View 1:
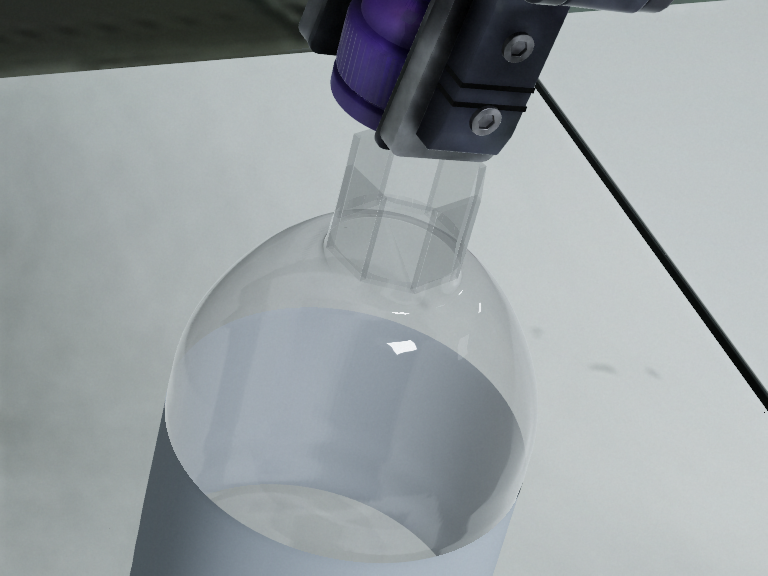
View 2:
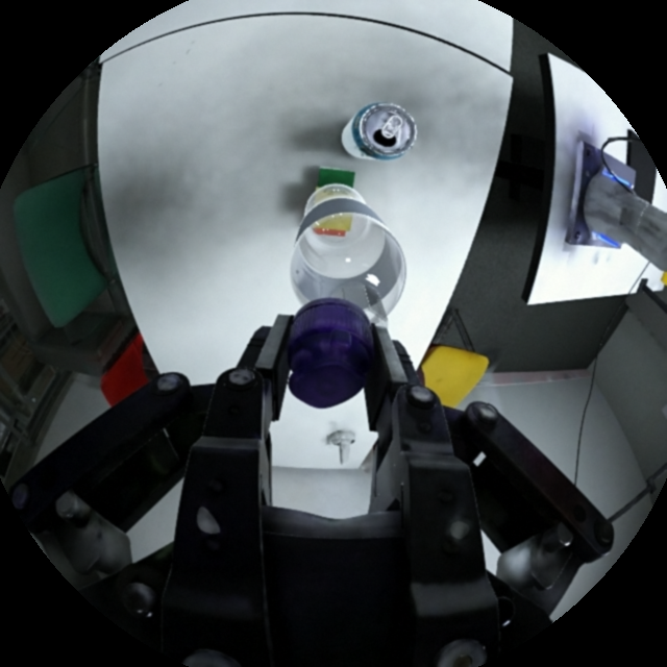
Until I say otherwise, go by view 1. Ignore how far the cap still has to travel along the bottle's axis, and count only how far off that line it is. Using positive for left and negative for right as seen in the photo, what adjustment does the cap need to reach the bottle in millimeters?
-3 mm

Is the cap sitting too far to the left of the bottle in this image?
Yes

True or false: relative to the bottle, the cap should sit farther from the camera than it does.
False

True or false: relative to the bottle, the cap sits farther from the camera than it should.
True

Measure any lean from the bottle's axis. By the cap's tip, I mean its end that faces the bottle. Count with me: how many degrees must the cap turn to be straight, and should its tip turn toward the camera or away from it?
3.3 degrees, away from the camera.

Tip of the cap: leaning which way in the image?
Right
